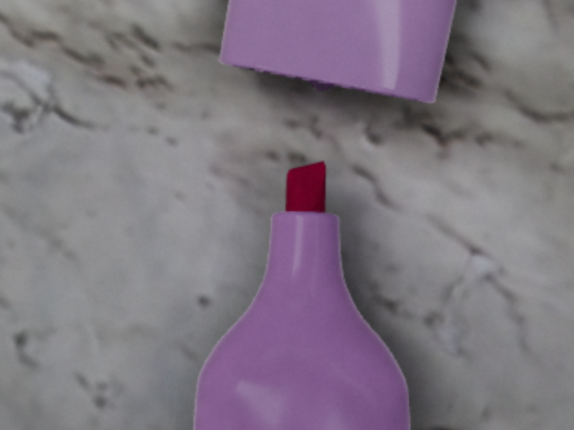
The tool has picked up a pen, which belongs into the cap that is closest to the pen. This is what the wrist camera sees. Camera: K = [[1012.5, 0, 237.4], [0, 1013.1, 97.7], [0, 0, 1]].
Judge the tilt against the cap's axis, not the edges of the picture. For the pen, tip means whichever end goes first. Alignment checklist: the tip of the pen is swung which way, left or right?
left

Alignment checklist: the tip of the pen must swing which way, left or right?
right

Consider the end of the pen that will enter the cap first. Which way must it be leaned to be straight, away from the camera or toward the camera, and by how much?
Toward the camera, 12°
